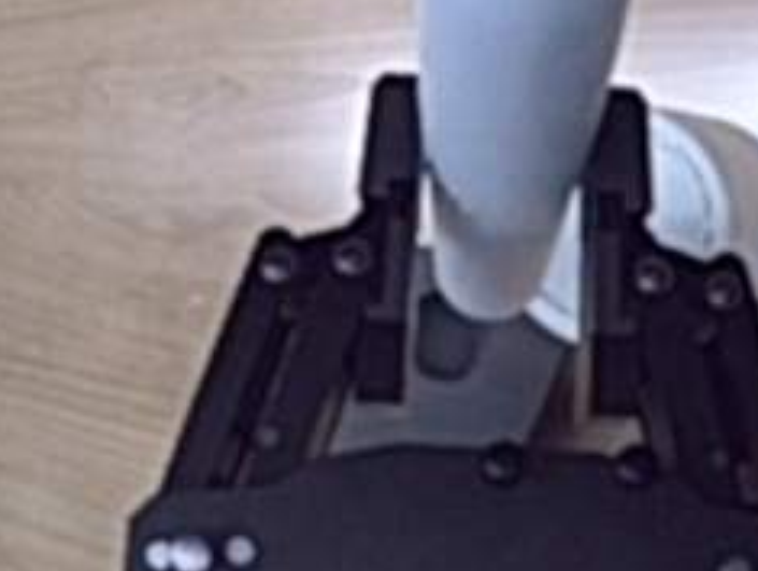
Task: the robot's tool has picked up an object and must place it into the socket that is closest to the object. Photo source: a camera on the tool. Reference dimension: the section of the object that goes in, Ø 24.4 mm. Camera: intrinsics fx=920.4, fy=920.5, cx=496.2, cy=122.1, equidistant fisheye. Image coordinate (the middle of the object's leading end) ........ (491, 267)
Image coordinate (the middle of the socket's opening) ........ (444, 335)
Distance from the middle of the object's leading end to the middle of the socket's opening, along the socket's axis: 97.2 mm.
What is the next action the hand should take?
Tilt the object's rear end 11° right, pivoting on its leading end. Move the object 6 mm right. Then push it straight in.
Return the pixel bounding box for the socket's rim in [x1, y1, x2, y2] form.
[398, 290, 490, 381]
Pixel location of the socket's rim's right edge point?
(490, 337)
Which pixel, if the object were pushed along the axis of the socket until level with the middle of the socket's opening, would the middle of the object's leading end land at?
(425, 332)
